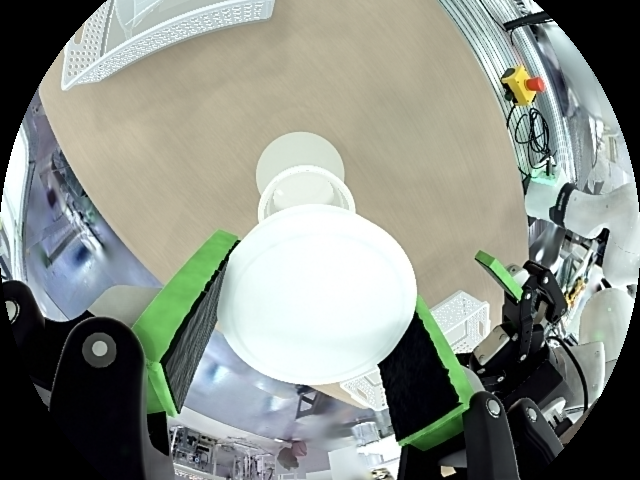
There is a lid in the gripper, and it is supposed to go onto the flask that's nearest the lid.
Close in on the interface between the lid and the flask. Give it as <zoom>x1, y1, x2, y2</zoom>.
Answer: <zoom>160, 90, 450, 380</zoom>
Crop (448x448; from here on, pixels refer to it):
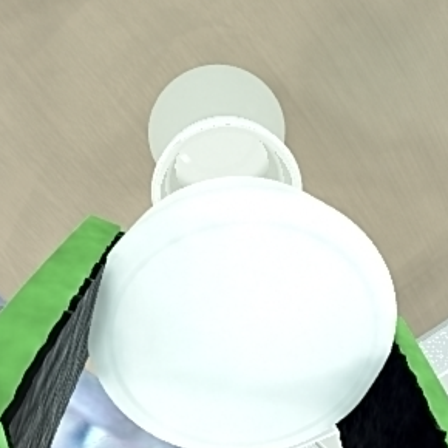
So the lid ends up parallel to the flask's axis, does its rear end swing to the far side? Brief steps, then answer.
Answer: Leading end at (238, 306)
10 mm back along its center line: (242, 331)
If it were straight, that would be at (243, 338)
The difference has a component of 6.5 px to the near side
At about 3.98 px/mm, that's 6.5 / 3.98 = 1.6 mm
Its rear end leans asin(1.6 / 10) = 9° that way, so its leading end points to the far side
=> Yes
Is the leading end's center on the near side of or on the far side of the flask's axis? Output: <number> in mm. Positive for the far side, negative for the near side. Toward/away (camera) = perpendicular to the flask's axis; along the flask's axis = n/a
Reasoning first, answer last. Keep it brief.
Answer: Leading end at (238, 306), flask at (226, 199)
Gap along the axis ≈ 39.5 mm
Pushed straight on, it lands at (228, 230)
Its miss has a component of 31.4 px to the far side
Scale that way ≈ 3.04 px/mm
Offset = 31.4 / 3.04 = 10.3 mm
=> 10.3
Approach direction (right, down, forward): [-0.11, -0.41, 0.91]
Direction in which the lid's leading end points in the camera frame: [-0.10, -0.25, 0.96]
